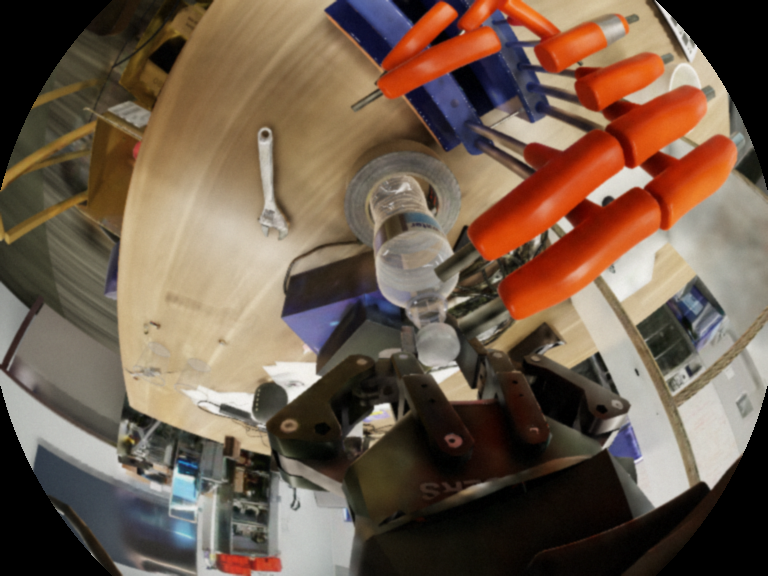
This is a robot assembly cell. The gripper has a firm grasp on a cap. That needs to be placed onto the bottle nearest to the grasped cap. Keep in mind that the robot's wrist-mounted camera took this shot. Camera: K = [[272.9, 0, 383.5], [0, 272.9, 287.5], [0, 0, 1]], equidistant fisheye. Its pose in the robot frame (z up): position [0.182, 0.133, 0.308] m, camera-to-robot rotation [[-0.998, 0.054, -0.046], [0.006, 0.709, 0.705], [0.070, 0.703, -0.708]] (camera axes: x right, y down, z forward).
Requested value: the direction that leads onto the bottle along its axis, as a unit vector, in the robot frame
[0.00, 0.00, -1.00]
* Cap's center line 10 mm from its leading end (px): (438,351)
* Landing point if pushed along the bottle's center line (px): (430,317)

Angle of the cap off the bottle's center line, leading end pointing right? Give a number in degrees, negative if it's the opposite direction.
0
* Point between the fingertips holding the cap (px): (434,341)

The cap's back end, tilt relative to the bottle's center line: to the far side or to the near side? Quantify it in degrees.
16° to the near side

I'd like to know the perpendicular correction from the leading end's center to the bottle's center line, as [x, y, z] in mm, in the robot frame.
[-0.1, 2.9, 0.0]
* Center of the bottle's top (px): (430,320)

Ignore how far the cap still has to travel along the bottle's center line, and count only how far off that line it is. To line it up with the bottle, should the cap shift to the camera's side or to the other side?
the other side

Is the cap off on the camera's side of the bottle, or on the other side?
the camera's side
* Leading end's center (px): (435,340)
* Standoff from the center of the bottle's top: 18 mm

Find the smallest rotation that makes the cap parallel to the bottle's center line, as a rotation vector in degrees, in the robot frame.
[-15, -4, 0]

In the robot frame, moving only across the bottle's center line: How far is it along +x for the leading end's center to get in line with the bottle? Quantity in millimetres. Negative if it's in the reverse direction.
0
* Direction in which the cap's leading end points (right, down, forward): [0.00, -0.49, 0.87]
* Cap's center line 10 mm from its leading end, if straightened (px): (438,354)
